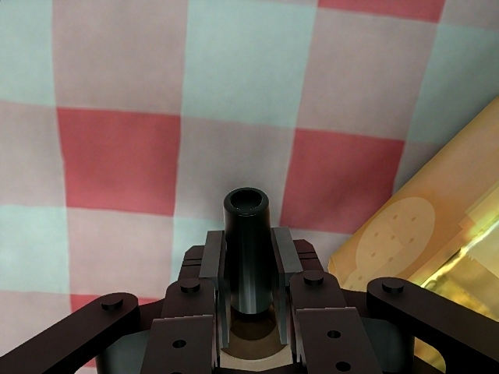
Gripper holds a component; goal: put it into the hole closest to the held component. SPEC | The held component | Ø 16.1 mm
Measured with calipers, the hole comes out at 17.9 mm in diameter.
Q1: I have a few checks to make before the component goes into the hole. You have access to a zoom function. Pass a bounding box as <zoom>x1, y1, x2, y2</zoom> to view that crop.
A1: <zoom>130, 114, 390, 374</zoom>
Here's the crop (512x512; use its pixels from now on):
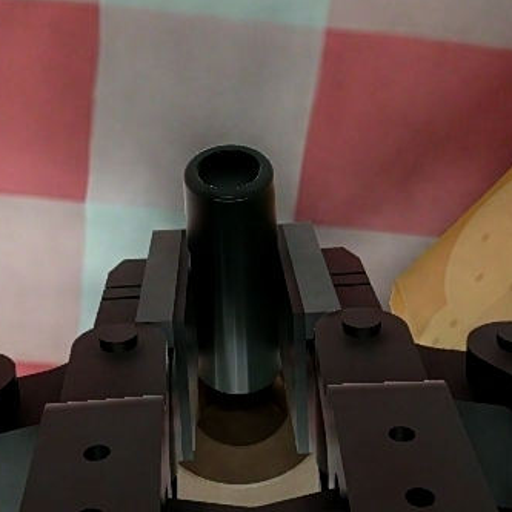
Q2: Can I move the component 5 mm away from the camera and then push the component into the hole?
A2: No. That move goes the wrong way. Swing the component's rear end 4.5° toward the camera, pivoting on its leading end. Shift the component 5 mm toward the camera. Then slide it straight in.
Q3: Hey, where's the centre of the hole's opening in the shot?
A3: [240, 401]
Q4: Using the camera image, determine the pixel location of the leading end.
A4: [239, 359]
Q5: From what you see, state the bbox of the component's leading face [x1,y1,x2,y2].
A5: [194, 325, 283, 395]
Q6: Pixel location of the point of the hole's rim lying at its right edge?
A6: [289, 398]
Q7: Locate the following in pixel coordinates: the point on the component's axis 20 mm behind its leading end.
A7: [234, 279]
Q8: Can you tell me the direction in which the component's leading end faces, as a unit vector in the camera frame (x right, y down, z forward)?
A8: [0.04, 0.81, 0.59]
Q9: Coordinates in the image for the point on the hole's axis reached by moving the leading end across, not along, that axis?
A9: [238, 381]
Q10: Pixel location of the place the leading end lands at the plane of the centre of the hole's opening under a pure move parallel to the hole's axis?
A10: [240, 380]
